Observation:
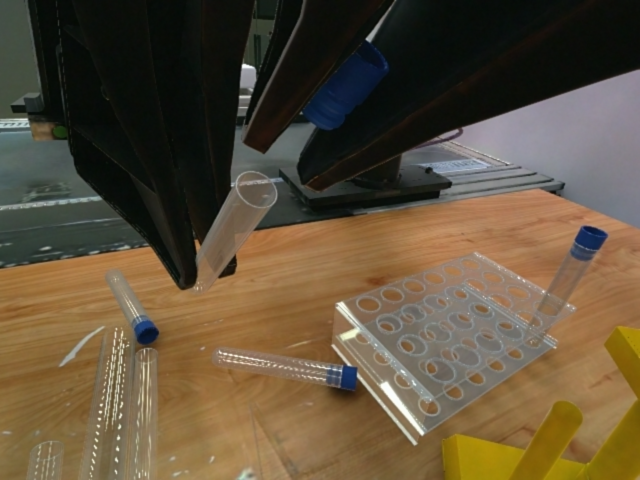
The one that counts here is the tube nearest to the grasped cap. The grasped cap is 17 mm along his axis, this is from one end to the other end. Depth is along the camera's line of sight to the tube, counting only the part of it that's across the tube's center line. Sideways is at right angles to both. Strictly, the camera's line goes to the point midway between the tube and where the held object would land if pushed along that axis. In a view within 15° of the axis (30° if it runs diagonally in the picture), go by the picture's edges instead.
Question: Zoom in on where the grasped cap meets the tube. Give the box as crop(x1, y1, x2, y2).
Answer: crop(230, 20, 460, 250)
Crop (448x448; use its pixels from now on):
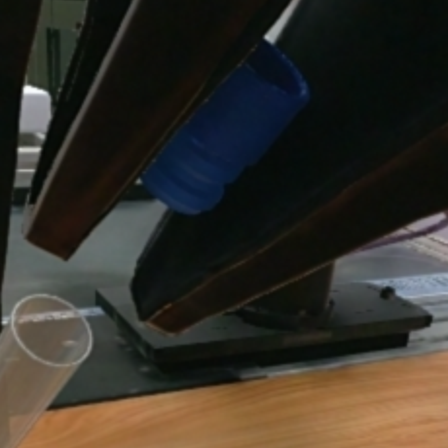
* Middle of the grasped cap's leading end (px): [169, 185]
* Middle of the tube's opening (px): [53, 329]
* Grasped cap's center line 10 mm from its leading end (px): [221, 112]
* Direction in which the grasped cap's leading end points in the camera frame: [-0.55, 0.55, 0.63]
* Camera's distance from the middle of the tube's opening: 10.1 cm
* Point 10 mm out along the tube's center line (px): [80, 287]
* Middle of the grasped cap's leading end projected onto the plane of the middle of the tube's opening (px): [74, 325]
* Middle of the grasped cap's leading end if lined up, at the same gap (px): [145, 186]
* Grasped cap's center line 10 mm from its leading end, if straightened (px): [215, 116]

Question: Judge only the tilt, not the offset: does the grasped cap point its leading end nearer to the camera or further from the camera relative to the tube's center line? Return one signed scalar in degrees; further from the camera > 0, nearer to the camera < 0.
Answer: -9.7

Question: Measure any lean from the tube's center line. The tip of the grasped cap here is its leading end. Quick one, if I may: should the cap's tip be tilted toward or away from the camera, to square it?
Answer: Away

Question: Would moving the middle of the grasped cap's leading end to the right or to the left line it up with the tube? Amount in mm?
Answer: 2.1 mm left

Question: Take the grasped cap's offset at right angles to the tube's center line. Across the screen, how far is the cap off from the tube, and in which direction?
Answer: 2.1 mm to the right

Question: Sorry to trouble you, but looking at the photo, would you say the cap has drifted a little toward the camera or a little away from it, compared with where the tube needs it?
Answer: away

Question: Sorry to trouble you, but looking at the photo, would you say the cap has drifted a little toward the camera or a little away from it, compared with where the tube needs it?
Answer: away

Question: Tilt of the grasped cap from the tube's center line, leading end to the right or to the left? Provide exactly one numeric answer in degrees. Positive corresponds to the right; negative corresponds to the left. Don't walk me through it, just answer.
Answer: -1.2
